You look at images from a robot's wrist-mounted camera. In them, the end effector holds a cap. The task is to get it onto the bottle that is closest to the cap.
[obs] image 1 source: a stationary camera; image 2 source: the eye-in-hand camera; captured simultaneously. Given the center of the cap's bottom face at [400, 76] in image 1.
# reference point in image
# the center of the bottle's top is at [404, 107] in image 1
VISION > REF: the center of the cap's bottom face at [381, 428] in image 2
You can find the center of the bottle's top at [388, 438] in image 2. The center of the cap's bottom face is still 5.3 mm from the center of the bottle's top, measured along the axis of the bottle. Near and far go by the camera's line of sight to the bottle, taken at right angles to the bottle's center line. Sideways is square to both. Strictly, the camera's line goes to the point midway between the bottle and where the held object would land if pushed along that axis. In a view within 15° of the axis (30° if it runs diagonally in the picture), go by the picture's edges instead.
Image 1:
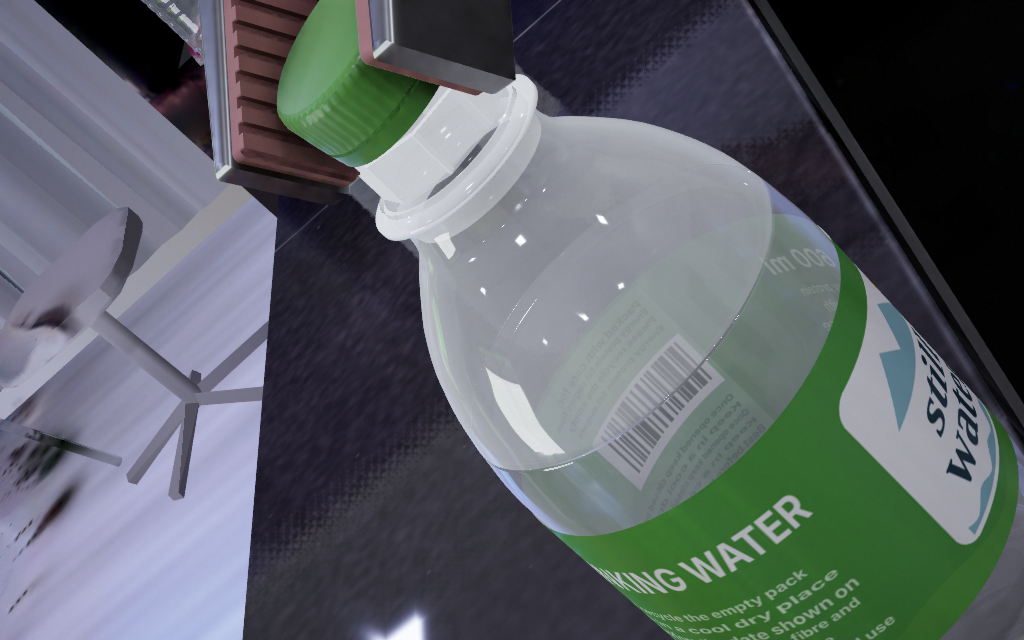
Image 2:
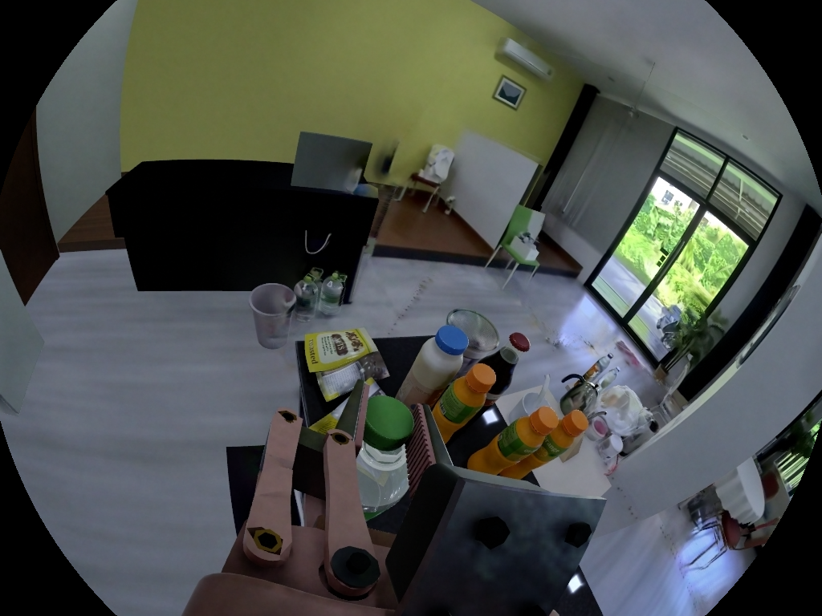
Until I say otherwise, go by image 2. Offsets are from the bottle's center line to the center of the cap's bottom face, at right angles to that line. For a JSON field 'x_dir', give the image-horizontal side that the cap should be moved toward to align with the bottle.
right
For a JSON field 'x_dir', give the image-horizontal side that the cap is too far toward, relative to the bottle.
left
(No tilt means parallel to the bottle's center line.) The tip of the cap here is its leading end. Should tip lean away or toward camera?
away
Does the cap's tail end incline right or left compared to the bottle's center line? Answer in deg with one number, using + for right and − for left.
1
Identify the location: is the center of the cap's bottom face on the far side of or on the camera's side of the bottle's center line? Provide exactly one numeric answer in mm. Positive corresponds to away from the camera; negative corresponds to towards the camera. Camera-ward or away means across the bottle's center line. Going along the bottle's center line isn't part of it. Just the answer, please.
0
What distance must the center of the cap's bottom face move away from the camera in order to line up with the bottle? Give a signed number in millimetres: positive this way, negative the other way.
0
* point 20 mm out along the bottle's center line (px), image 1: [305, 10]
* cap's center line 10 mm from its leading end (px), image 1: [342, 38]
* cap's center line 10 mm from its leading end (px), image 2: [388, 417]
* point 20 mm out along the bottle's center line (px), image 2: [399, 422]
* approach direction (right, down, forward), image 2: [-0.32, 0.73, 0.61]
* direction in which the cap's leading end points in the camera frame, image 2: [-0.41, 0.80, 0.44]
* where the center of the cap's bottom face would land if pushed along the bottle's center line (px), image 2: [379, 431]
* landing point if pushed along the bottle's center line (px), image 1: [426, 101]
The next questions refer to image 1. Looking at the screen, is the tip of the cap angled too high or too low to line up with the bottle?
Too high
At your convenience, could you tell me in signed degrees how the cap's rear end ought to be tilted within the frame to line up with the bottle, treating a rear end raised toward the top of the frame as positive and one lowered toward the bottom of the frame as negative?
+11°
